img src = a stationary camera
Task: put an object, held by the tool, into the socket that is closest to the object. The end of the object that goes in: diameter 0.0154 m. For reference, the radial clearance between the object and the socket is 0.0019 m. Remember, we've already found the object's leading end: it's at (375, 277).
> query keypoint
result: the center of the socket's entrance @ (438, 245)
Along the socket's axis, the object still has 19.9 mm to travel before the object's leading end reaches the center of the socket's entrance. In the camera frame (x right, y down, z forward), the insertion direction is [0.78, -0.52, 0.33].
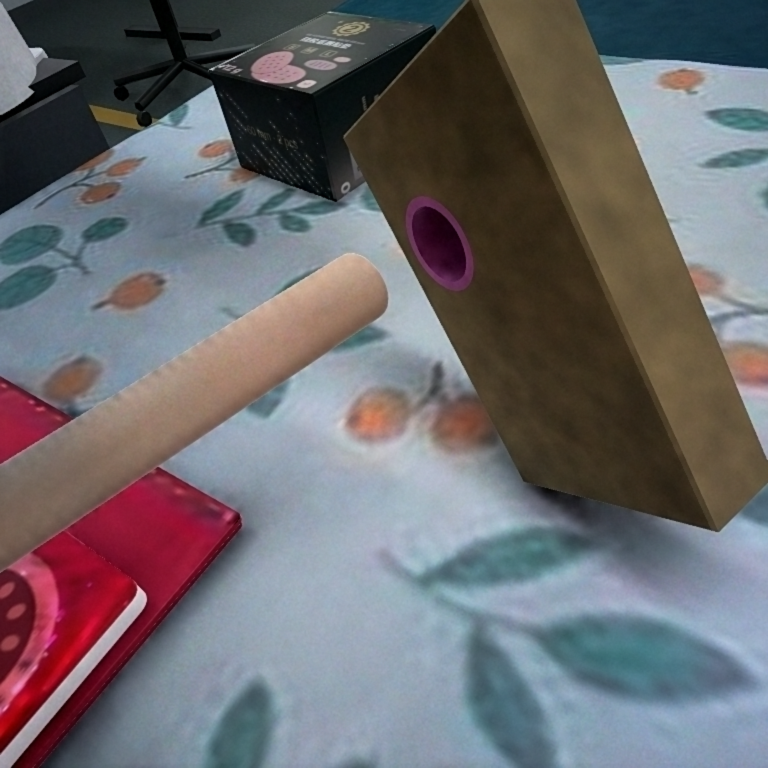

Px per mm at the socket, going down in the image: 4.3
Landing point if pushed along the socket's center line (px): (444, 236)
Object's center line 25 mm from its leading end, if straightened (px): (279, 334)
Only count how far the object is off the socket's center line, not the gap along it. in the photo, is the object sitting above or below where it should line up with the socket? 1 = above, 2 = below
1
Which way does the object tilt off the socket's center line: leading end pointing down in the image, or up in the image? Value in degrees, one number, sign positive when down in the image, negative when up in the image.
-2.0
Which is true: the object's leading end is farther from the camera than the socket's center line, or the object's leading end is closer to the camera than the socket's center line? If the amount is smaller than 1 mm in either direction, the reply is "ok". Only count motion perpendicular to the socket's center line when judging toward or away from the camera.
Closer
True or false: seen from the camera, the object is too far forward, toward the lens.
True
